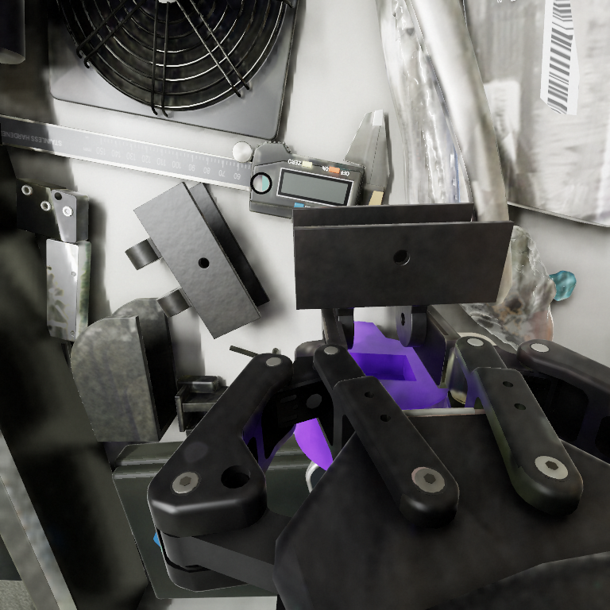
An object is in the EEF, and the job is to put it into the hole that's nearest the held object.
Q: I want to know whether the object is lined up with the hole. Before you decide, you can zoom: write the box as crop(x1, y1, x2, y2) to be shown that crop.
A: crop(240, 180, 550, 490)
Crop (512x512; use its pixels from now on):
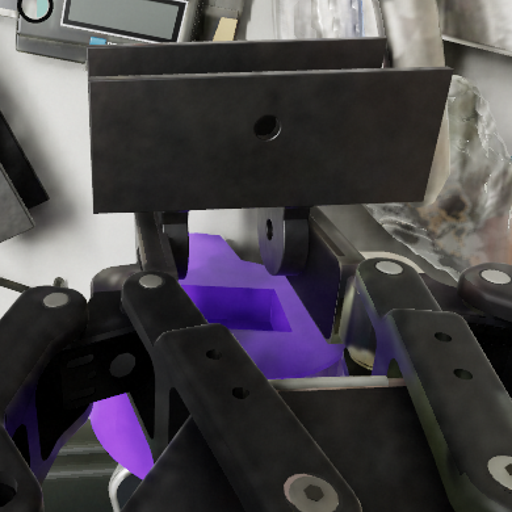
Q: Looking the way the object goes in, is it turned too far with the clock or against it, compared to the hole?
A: Against it
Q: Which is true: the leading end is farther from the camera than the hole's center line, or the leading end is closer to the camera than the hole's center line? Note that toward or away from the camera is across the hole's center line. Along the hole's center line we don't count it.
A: Closer
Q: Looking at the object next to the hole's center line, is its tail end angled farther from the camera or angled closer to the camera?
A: Closer
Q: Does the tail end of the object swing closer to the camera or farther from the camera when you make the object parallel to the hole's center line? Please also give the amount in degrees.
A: Farther, 8°
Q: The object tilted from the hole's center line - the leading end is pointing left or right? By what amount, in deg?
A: Right, 1°
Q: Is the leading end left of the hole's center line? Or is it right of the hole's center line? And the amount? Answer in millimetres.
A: Right, 0.5 mm
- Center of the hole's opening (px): (217, 305)
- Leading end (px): (222, 270)
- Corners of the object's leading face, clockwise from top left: (154, 261), (282, 256), (295, 279), (159, 285)
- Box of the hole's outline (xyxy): [152, 283, 293, 332]
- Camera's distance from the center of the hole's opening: 18.4 cm
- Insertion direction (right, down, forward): [-0.02, 0.95, 0.32]
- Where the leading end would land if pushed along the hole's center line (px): (218, 320)
